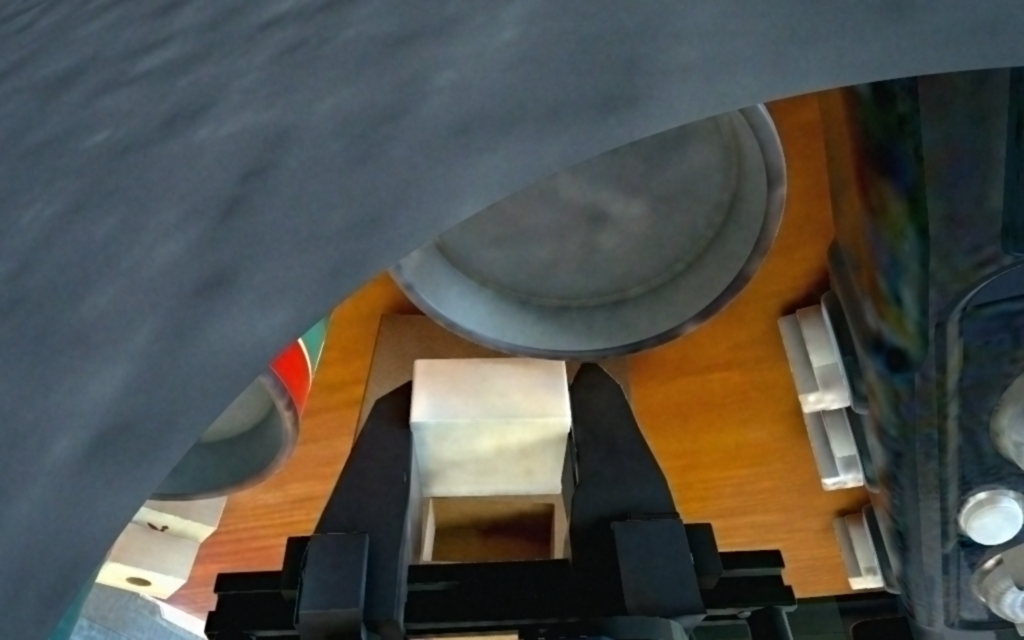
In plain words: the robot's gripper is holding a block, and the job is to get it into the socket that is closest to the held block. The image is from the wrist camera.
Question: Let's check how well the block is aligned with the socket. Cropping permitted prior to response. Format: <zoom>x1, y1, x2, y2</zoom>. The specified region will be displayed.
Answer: <zoom>330, 320, 650, 640</zoom>
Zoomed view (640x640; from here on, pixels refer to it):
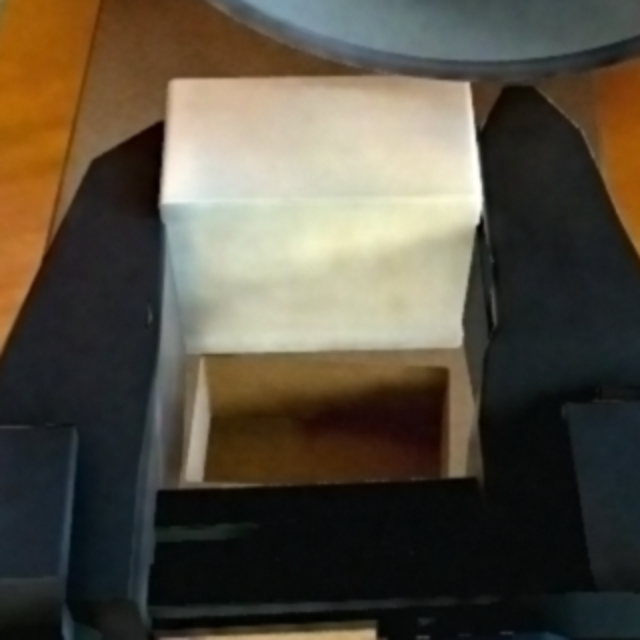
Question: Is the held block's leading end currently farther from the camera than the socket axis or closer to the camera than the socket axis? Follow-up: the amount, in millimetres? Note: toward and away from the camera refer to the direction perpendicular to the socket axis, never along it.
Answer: farther, 6 mm
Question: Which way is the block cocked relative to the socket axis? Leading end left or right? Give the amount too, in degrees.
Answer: 0°
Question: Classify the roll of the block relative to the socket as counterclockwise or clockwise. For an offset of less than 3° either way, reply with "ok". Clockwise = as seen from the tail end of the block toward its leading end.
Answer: counterclockwise
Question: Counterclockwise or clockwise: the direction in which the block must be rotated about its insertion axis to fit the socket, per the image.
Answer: clockwise
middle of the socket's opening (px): (321, 422)
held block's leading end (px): (321, 290)
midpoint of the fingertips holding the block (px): (318, 153)
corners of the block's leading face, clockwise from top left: (189, 235), (451, 229), (462, 349), (182, 355)
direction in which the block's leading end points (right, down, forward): [-0.02, 0.67, 0.74]
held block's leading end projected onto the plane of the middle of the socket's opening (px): (322, 380)
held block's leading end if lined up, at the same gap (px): (320, 335)
